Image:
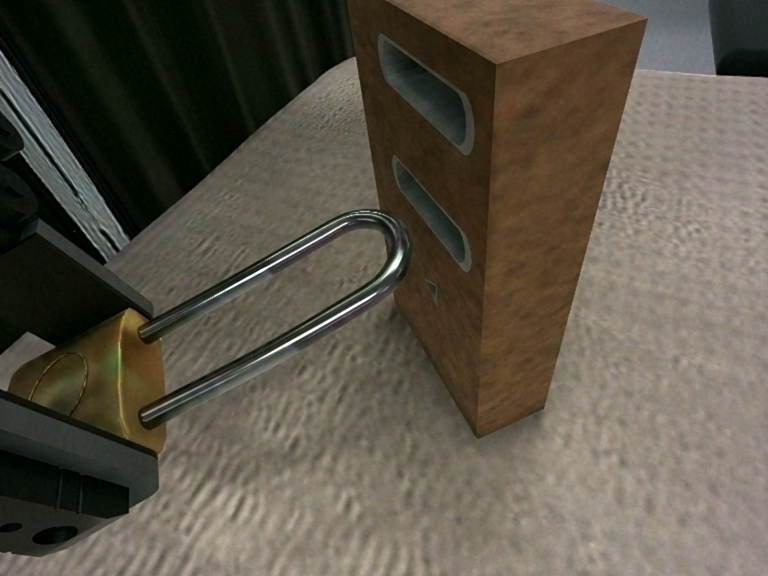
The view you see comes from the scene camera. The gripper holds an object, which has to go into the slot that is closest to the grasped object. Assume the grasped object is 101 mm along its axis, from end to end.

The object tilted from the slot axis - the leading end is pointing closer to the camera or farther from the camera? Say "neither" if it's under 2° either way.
closer
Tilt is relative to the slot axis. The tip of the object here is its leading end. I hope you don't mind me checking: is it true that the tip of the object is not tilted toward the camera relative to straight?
No
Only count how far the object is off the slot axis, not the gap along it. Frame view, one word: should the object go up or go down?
up
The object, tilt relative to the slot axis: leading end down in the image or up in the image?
up
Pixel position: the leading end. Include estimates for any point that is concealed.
(407, 227)
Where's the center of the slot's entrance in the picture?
(427, 208)
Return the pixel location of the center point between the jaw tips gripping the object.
(106, 396)
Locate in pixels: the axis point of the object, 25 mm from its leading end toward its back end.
(312, 279)
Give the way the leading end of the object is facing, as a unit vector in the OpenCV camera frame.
[0.87, -0.48, -0.01]
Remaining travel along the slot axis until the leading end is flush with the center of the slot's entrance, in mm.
6.0 mm
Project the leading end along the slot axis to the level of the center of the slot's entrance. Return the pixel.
(430, 218)
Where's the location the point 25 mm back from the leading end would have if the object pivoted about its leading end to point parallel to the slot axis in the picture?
(304, 264)
